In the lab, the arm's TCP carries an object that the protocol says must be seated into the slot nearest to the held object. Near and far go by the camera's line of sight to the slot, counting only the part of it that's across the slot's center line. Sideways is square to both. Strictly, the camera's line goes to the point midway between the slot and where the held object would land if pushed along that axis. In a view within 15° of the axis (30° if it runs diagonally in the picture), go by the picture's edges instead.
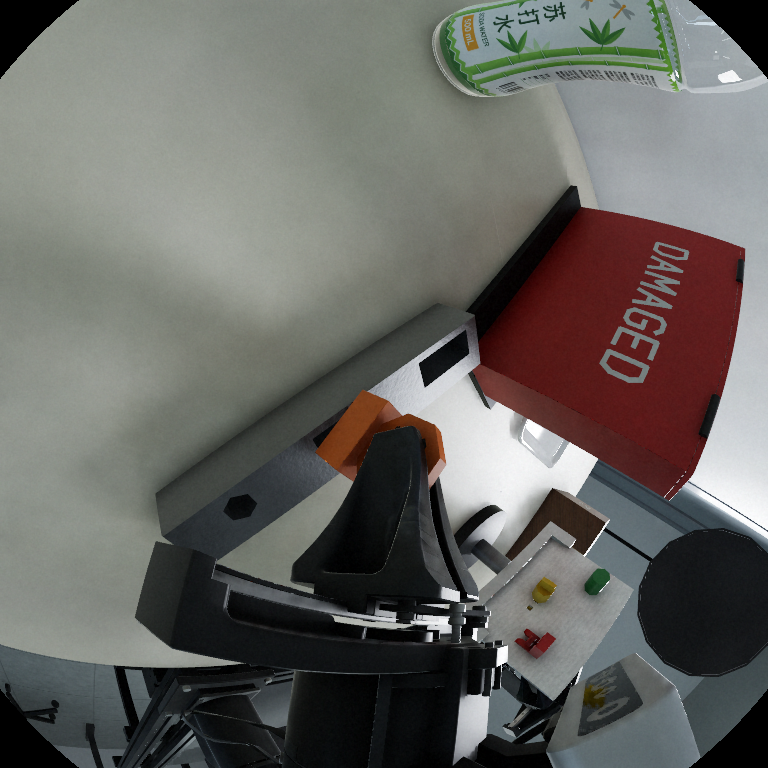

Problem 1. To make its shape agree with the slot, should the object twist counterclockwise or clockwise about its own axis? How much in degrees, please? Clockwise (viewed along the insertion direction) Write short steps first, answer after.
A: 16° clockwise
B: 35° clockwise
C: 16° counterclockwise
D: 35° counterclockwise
Across its leading end, its midline runs from (325,460) to (371,399)
Matched to the slot, that would run from (319,453) to (376,406)
So it's rolled about 16° counterclockwise
=> A
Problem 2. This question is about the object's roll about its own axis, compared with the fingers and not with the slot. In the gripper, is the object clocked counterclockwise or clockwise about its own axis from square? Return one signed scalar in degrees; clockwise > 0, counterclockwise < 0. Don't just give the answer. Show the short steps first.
Across its leading end, its midline runs from (325,460) to (371,399)
Square in the fingers, that would run from (325,459) to (372,399)
So it's rolled about 1° counterclockwise
=> -1
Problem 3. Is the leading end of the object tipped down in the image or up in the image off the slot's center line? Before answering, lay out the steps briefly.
Leading end at (349,429)
50 mm back along its center line: (416,469)
If it were straight, that would be at (410,486)
The difference has a component of 15.7 px up in the image
At about 2.4 px/mm, that's 15.7 / 2.4 = 6.5 mm
Its rear end leans asin(6.5 / 50) = 7° that way, so its leading end points down in the image
=> down
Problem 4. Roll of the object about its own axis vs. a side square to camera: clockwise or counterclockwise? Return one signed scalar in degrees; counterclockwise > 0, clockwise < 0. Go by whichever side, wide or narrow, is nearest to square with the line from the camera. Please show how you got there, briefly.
Across its leading end, its midline runs from (325,460) to (371,399)
Square to the camera, that would run from (329,462) to (369,396)
So it's rolled about 7° clockwise
=> -7
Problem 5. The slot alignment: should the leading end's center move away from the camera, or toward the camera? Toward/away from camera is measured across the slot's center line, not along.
away
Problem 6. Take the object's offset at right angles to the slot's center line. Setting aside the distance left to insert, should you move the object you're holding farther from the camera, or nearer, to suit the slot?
Farther
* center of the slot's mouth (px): (350,428)
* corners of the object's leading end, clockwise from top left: (362,389), (380,408), (336,467), (314,452)
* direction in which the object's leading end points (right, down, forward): [-0.62, -0.23, 0.75]
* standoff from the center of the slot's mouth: 4.6 mm
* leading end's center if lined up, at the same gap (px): (354,432)
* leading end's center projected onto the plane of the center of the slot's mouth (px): (344,425)
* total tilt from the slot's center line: 9°
